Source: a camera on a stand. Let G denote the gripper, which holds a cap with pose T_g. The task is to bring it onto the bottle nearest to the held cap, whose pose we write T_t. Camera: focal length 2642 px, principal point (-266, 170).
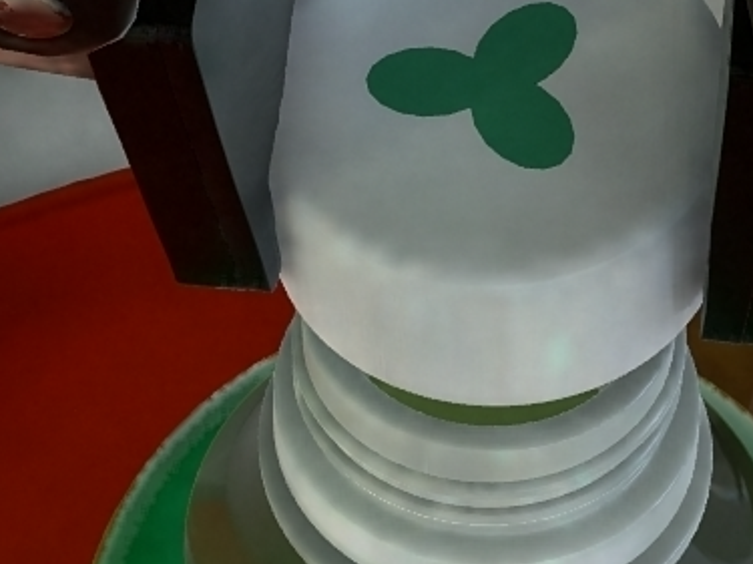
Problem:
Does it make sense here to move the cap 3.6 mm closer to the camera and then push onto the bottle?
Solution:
Not yet. Swing the cap's top 2° right and 6° farther from the camera, pivoting on its bottom. Then make that move, and guide it straight on.
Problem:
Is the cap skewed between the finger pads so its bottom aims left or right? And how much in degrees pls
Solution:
0°
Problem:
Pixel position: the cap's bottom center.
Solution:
(493, 216)
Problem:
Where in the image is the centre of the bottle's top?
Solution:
(486, 295)
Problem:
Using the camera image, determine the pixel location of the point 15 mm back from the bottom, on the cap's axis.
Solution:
(487, 94)
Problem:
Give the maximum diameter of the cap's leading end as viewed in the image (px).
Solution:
459 px
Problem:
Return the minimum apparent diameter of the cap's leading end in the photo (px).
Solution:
375 px
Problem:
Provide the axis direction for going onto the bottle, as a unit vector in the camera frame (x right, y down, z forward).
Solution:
[0.20, 0.61, 0.76]
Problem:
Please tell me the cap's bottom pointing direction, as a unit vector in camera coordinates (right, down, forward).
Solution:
[0.25, 0.54, 0.80]
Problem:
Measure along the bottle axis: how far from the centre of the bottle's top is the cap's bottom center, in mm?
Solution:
4.4 mm
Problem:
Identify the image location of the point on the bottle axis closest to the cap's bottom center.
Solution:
(487, 258)
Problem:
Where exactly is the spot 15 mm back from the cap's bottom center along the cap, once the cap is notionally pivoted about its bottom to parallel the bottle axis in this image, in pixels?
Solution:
(498, 76)
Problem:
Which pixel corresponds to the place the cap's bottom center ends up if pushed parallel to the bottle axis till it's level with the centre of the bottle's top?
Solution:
(491, 253)
